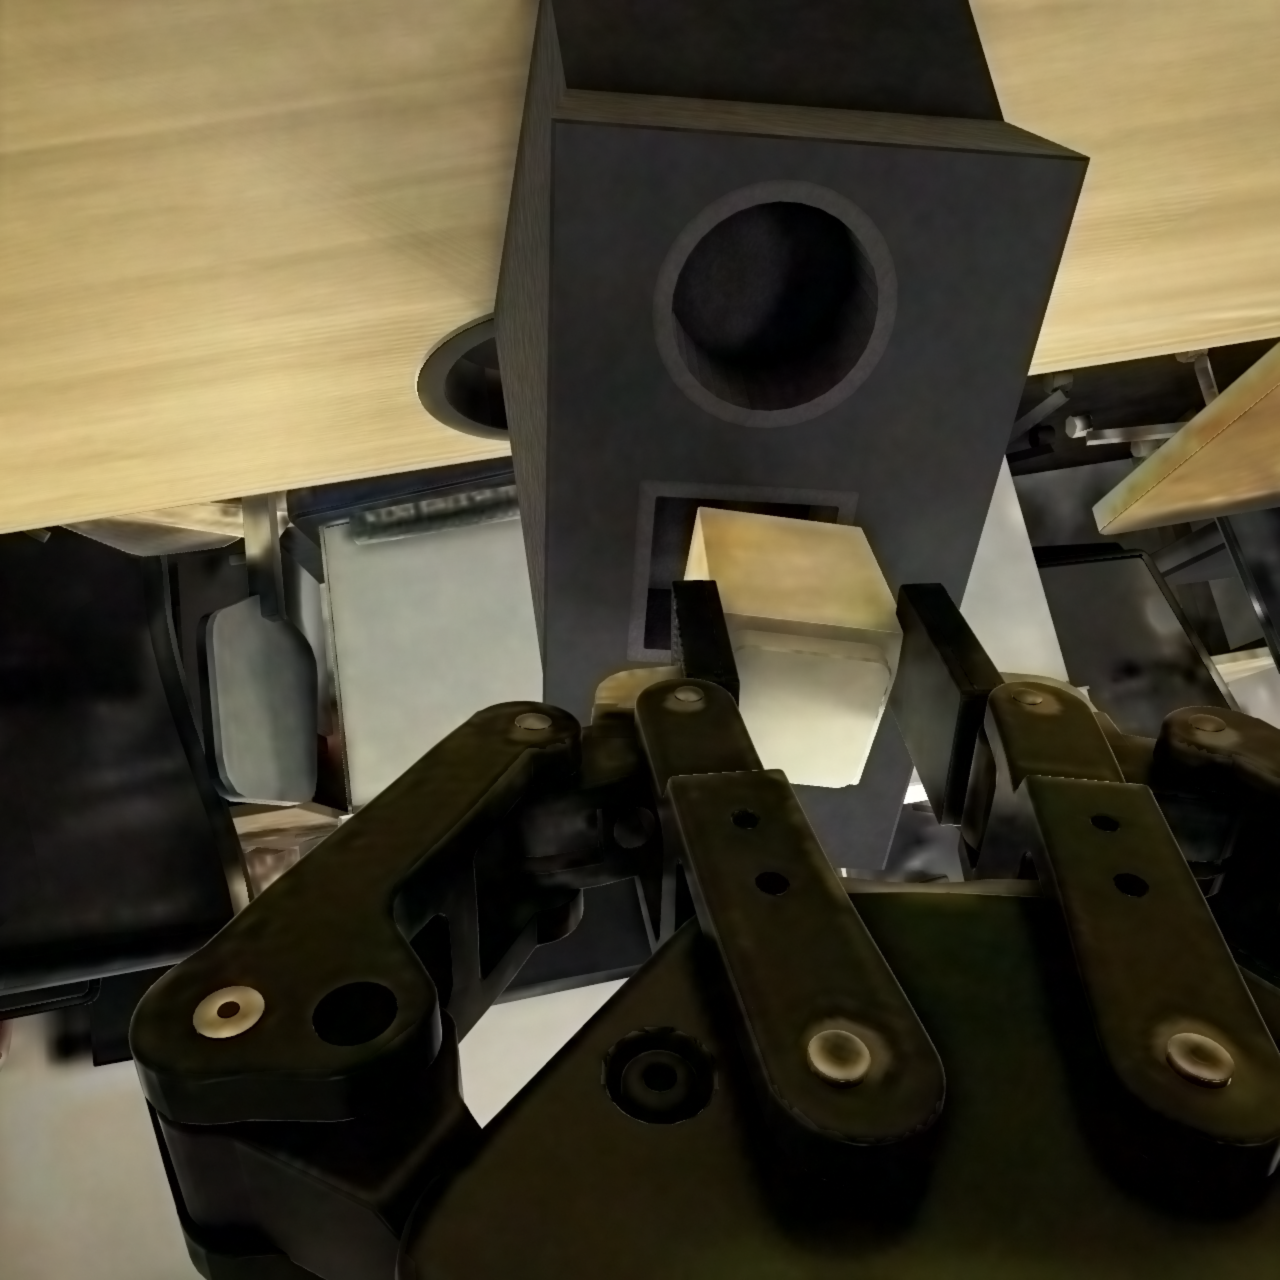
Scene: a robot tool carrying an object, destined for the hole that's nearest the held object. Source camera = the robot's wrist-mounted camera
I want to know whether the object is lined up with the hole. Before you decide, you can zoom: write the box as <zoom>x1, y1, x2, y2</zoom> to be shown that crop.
<zoom>480, 340, 940, 800</zoom>
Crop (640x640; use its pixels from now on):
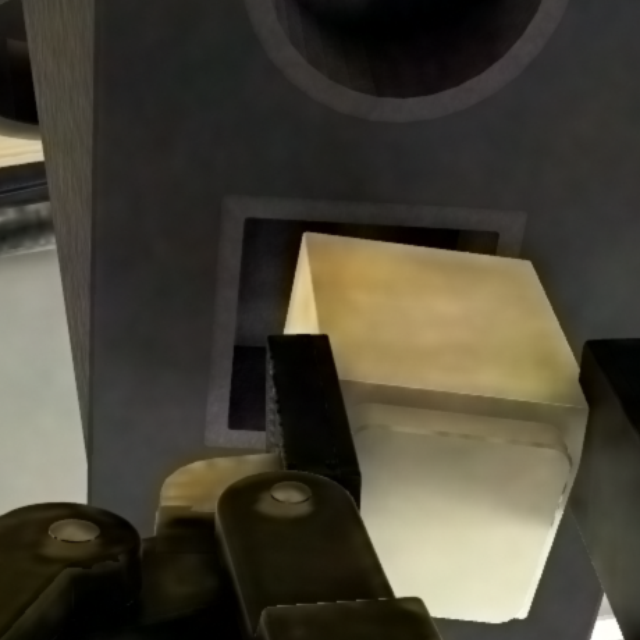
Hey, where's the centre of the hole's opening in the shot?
[357, 335]
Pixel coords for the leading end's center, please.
[393, 345]
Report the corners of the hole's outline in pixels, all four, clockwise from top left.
[244, 217], [500, 231], [458, 441], [226, 429]
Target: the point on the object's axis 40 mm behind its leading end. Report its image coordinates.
[434, 514]
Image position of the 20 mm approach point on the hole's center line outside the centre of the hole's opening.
[370, 409]
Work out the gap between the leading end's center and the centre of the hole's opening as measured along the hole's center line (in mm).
10.0 mm
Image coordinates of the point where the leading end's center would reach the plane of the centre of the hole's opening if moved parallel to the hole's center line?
[386, 310]
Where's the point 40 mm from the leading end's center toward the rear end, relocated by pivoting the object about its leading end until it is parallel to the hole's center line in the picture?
[430, 520]
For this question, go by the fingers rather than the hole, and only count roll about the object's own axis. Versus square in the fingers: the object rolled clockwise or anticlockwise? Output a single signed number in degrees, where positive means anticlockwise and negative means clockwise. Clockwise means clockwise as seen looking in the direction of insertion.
-8
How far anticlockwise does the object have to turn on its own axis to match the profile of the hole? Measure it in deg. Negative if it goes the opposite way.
5
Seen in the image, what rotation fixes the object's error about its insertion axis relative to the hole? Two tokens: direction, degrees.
anticlockwise 5
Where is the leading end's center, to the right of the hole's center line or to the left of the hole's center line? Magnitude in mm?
Right, 4.9 mm
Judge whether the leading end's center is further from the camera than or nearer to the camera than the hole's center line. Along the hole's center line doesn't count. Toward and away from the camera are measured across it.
Nearer
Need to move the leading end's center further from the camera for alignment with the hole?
Yes
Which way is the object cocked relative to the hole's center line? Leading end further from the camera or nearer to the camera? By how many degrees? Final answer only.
Further, 1 deg
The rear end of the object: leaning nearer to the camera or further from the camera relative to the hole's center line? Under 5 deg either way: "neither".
neither
